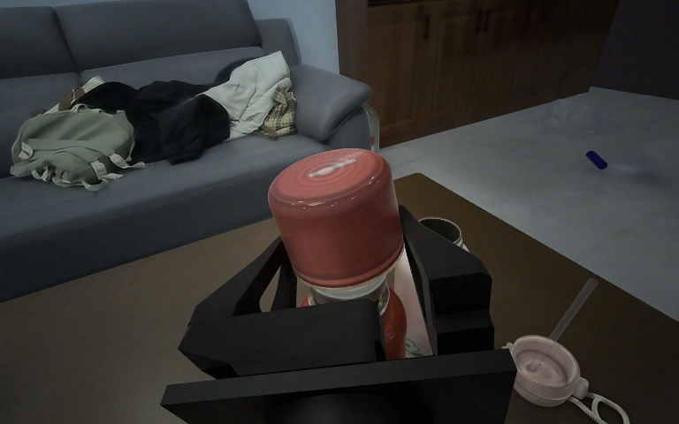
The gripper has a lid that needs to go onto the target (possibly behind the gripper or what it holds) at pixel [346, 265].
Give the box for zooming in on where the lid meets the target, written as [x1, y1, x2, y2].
[260, 140, 500, 380]
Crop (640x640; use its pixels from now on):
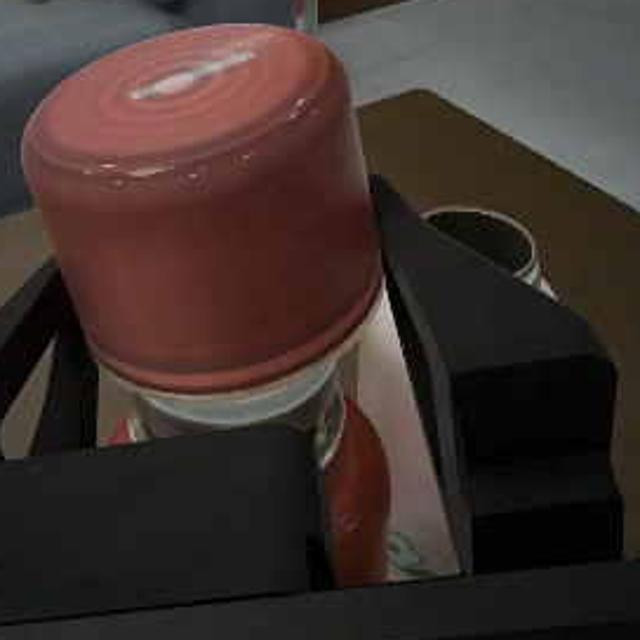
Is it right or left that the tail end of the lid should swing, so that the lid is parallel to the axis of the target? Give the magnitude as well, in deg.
9° right
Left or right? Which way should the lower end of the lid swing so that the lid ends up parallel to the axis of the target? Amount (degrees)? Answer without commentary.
9° left
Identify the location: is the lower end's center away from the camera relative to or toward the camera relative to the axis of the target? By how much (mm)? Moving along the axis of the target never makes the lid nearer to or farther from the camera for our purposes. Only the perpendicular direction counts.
14.0 mm toward
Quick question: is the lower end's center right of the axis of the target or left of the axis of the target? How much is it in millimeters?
1.1 mm right
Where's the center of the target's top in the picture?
(230, 335)
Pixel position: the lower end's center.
(232, 291)
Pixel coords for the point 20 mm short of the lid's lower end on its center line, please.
(211, 213)
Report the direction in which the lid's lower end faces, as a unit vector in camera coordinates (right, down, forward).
[0.22, 0.83, 0.52]
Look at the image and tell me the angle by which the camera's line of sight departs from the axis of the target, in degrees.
48
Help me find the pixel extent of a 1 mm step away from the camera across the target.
2.9
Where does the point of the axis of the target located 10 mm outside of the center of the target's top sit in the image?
(228, 303)
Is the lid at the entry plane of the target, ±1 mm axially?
No
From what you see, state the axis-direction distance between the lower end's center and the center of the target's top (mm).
24.9
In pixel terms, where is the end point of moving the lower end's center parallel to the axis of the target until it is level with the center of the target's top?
(237, 376)
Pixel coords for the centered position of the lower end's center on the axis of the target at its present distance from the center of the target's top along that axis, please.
(224, 251)
